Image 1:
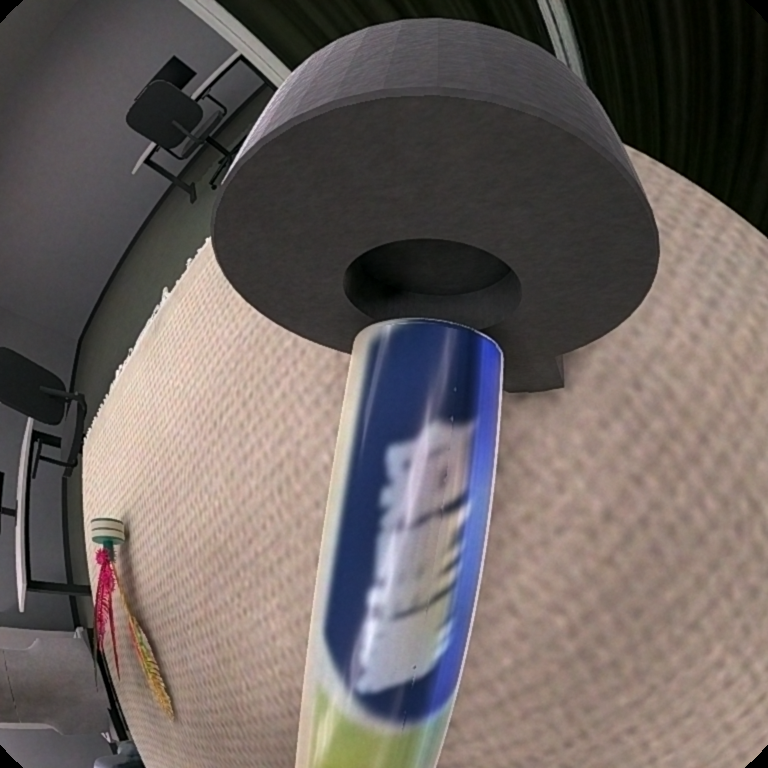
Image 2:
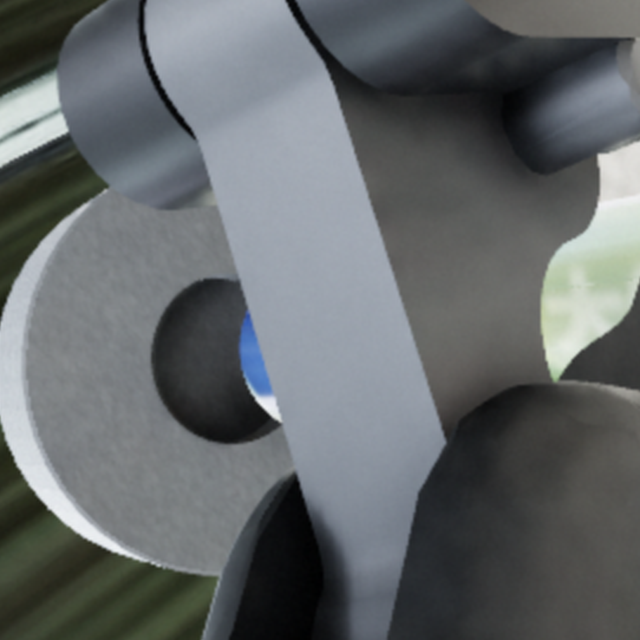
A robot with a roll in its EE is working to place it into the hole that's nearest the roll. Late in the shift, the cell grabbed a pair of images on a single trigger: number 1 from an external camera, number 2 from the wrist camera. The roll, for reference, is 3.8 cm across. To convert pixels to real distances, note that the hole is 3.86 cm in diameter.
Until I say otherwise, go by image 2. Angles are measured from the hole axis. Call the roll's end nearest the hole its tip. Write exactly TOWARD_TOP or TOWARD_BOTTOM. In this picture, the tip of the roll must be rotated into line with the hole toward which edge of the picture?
TOWARD_BOTTOM

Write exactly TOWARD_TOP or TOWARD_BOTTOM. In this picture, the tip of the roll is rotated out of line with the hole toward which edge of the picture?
TOWARD_TOP

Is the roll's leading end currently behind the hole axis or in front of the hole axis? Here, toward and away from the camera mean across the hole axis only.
behind

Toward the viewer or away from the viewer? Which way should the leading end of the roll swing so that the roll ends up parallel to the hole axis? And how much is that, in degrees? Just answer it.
1 degree away
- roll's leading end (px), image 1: (428, 348)
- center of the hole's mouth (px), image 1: (432, 295)
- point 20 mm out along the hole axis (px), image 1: (425, 384)
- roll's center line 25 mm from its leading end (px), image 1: (417, 446)
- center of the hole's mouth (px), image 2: (233, 357)
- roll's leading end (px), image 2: (313, 347)
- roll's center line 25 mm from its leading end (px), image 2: (362, 344)
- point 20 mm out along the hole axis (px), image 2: (265, 352)
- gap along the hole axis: 5.0 mm
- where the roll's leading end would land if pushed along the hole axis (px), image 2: (305, 349)
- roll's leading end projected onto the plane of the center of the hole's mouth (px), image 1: (430, 331)
